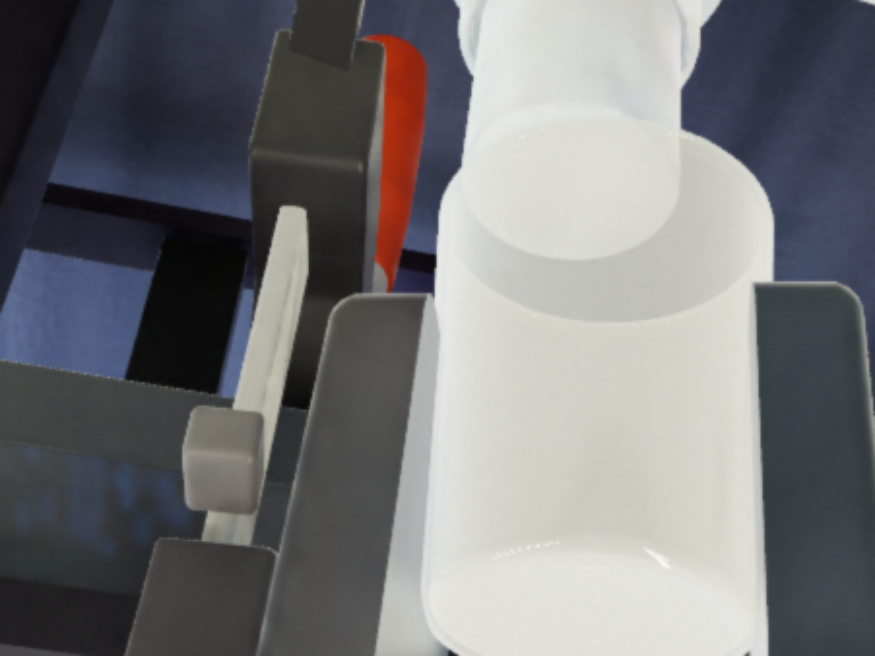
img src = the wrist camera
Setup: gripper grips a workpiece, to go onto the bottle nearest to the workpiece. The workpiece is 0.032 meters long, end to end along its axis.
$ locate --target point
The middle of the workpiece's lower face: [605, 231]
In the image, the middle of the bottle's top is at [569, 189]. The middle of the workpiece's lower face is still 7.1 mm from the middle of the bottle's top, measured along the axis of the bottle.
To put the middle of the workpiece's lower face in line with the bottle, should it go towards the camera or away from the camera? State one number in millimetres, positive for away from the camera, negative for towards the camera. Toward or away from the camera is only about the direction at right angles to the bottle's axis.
+2.9
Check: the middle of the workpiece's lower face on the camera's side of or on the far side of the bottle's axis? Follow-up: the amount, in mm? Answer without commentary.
2.9 mm to the camera's side
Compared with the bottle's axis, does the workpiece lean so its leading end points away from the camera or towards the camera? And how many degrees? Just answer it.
5° towards
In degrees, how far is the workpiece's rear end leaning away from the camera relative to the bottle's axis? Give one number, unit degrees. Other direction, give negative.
+5
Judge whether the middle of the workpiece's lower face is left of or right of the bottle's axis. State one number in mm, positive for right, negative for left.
+2.9
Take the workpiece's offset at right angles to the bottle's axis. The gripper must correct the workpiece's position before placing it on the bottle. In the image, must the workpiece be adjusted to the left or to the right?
To the left
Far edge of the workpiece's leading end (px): [599, 326]
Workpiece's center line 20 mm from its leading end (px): [596, 467]
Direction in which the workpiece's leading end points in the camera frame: [0.05, -0.83, 0.56]
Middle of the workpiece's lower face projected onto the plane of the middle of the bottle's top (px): [607, 164]
